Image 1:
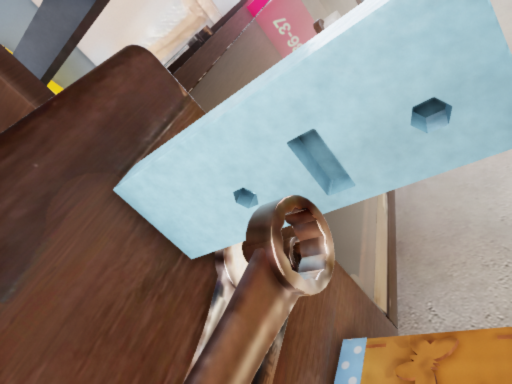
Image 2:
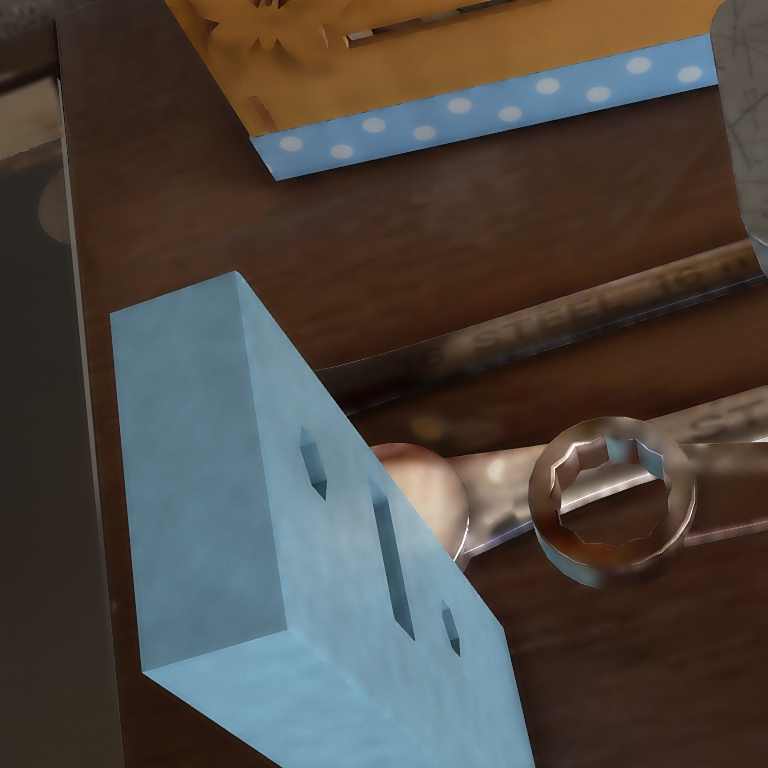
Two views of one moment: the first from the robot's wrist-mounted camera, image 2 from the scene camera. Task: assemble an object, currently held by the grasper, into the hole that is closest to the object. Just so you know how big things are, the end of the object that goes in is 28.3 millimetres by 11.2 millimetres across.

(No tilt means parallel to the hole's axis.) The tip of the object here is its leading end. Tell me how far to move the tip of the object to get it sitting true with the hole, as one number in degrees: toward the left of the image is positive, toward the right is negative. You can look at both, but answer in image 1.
10°
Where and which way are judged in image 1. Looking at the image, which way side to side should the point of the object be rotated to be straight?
Left
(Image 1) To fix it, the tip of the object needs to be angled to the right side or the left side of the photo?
It needs to be angled to the left side.
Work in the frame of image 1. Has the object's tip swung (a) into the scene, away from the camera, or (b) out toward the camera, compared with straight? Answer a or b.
a
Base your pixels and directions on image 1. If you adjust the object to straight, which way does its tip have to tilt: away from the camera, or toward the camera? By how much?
Toward the camera, 2 degrees
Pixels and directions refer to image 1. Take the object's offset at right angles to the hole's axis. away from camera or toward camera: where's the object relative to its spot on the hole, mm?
away from camera, 1.6 mm
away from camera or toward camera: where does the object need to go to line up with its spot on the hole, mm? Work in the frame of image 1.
toward camera, 1.6 mm
